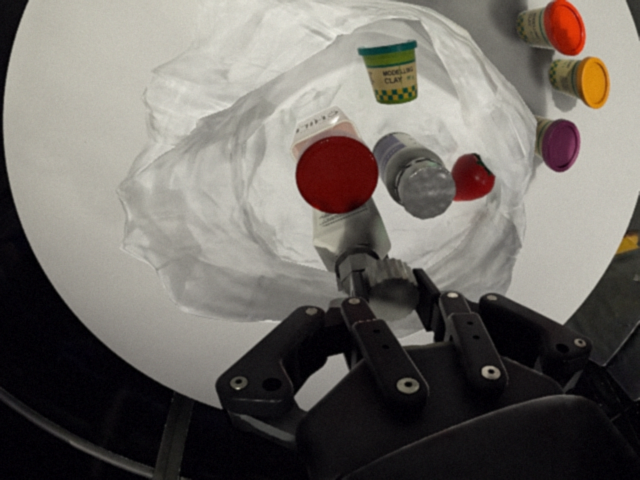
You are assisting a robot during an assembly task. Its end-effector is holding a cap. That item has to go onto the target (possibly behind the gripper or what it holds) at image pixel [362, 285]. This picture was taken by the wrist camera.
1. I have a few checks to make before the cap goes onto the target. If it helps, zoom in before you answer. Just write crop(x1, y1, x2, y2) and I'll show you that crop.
crop(320, 200, 460, 340)
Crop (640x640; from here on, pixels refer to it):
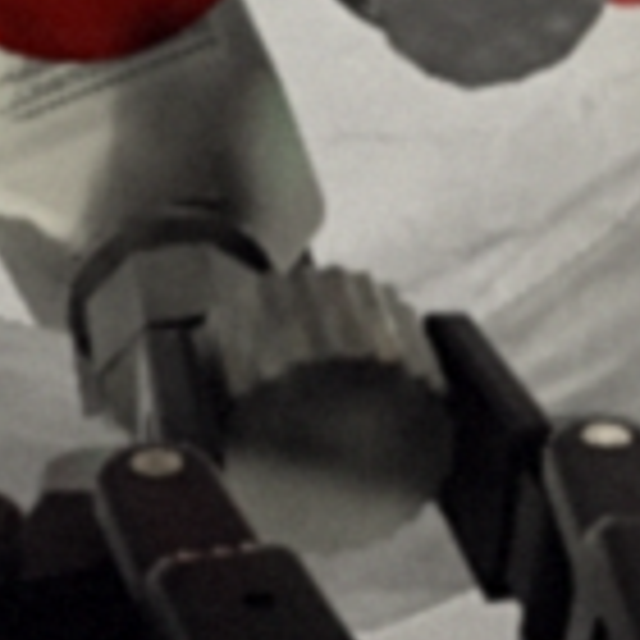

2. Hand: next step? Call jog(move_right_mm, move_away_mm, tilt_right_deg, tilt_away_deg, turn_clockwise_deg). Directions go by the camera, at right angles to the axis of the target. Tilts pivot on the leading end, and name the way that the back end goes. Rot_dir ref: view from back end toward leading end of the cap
jog(-15.0, 5.5, 1, 6, 0)

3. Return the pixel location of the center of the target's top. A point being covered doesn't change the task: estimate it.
(192,389)

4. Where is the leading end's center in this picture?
(303,371)

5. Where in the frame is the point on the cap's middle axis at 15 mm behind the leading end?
(325,443)

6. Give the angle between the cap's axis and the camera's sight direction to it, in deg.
38°

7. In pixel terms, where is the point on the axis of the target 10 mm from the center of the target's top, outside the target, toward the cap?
(203,439)

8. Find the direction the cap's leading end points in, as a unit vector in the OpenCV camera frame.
[0.02, -0.46, 0.89]

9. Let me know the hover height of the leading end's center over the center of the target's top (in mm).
8.4 mm

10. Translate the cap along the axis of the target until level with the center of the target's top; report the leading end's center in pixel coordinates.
(290,330)

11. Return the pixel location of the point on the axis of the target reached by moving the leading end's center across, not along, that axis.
(201,430)
